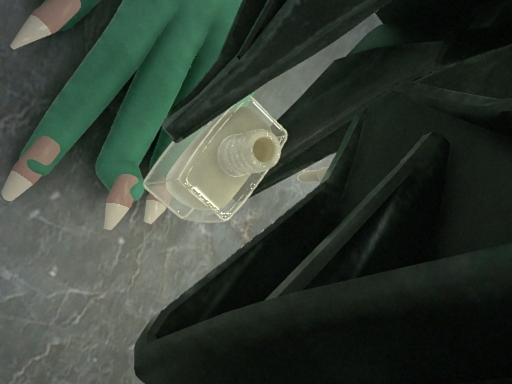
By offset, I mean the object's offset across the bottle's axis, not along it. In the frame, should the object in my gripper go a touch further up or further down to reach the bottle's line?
up
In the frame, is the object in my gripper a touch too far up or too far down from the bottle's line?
down
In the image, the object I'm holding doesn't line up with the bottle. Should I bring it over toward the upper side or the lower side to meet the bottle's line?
upper
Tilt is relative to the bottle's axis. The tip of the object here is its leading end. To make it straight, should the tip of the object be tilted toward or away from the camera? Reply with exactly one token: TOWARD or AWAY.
TOWARD
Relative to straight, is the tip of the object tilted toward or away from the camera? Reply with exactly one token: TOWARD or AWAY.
AWAY
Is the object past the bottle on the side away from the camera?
Yes
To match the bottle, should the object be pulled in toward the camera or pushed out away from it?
Pulled in
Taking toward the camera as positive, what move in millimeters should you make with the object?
9.0 mm
